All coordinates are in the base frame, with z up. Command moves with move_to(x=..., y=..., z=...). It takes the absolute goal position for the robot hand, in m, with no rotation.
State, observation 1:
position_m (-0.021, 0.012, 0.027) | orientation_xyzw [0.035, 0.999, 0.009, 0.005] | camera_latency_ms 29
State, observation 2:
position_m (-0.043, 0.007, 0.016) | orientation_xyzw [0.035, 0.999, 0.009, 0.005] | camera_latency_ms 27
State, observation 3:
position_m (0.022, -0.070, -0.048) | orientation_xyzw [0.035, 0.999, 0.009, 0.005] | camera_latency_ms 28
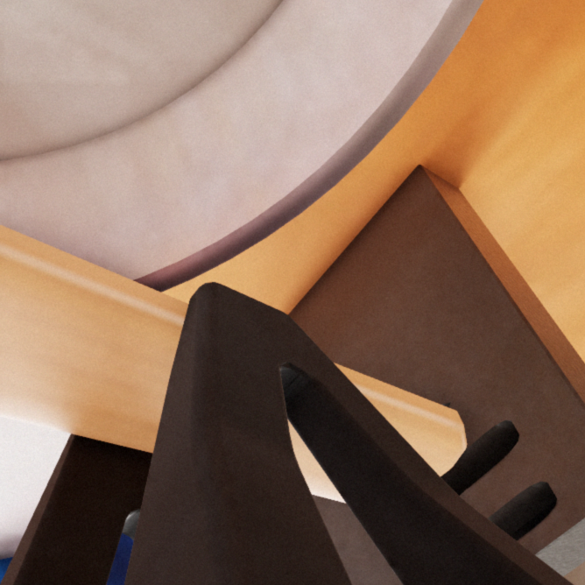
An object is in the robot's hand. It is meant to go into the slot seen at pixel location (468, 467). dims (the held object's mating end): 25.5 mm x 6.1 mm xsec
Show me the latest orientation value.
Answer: [0.035, 0.999, 0.009, 0.005]
